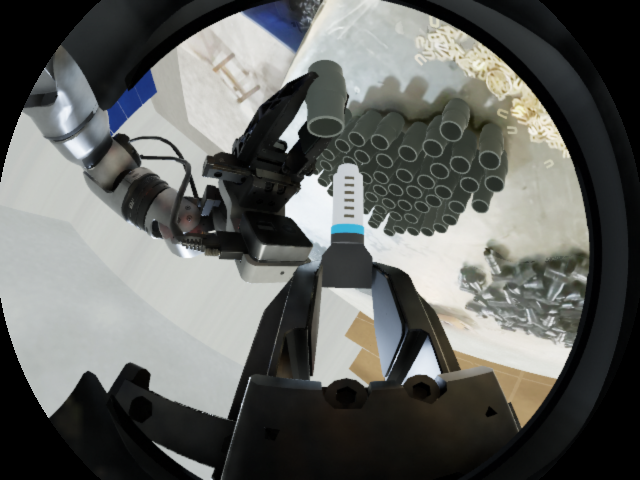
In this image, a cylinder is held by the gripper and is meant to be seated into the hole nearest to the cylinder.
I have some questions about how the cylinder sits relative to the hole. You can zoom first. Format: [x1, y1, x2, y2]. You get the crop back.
[280, 70, 520, 310]
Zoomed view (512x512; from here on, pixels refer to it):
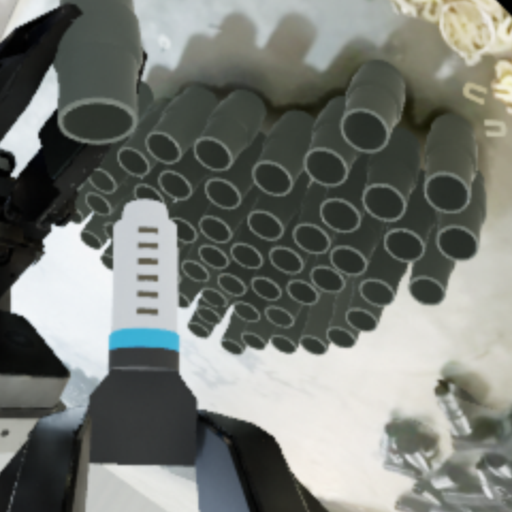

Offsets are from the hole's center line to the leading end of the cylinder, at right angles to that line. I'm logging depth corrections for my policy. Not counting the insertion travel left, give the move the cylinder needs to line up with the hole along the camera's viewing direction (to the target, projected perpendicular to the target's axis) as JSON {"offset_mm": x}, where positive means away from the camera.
{"offset_mm": 2.6}

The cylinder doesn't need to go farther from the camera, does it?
Yes, it does.

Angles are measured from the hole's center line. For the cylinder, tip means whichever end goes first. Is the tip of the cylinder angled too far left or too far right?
Too far right

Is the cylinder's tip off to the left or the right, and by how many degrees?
The right, 2°

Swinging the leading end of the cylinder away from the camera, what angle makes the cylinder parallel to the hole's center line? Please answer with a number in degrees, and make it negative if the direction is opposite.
-1

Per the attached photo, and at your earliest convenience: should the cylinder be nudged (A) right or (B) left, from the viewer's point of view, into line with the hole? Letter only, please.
B

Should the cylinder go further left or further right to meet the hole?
left
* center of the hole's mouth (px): [97, 124]
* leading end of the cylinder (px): [145, 208]
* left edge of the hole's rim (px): [62, 125]
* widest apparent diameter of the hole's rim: 71 px
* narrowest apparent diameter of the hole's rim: 40 px
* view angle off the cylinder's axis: 64°
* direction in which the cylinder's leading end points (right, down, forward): [0.04, -0.99, 0.13]
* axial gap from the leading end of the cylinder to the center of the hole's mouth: 26.8 mm
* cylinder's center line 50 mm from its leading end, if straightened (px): [150, 427]
